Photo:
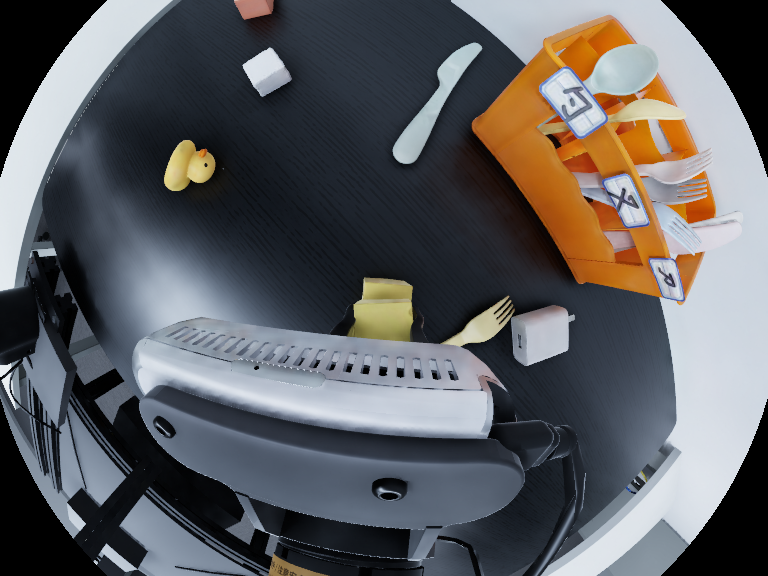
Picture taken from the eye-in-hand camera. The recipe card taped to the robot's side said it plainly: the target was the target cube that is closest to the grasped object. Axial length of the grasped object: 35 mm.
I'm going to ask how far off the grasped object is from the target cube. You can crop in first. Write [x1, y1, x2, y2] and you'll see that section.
[310, 260, 440, 390]
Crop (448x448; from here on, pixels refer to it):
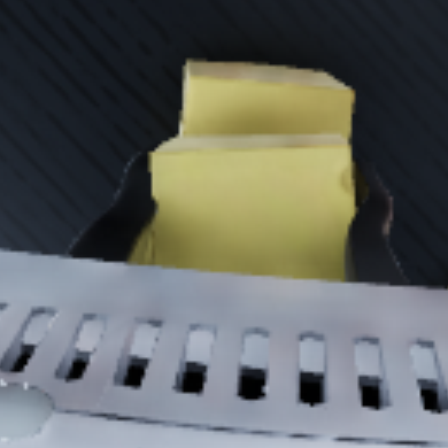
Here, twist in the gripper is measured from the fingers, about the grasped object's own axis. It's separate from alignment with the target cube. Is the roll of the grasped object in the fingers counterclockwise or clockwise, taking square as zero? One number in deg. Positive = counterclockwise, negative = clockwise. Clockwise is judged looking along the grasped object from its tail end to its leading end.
7
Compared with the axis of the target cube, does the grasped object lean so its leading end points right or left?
Right
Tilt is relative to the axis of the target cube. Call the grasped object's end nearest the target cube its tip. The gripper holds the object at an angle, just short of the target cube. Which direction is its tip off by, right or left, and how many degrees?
Right, 5 degrees
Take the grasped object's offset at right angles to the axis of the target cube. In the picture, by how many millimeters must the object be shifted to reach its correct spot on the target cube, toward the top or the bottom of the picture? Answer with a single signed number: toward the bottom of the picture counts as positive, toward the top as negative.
-9.7 mm
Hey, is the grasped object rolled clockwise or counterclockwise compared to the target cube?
Counterclockwise
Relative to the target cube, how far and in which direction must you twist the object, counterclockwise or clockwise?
Twist it 7° clockwise.
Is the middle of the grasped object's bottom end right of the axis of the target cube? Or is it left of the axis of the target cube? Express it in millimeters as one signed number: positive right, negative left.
-0.8
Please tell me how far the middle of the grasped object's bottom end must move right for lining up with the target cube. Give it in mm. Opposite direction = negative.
0.8
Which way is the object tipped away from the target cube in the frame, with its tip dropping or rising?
dropping
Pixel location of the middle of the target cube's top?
x=263, y=164
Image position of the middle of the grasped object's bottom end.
x=261, y=216
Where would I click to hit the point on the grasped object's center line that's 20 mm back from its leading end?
x=258, y=234
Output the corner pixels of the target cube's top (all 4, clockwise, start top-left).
x=188, y=73, x=356, y=90, x=336, y=251, x=172, y=237
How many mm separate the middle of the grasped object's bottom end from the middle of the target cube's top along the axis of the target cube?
Can't tell exactly from nearly end-on: probably 0 to 9 mm. A side view would settle it.
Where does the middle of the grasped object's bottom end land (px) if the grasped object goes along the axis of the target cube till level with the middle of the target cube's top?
x=259, y=210
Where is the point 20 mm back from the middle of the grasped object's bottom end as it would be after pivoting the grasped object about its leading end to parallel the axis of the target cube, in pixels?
x=268, y=245
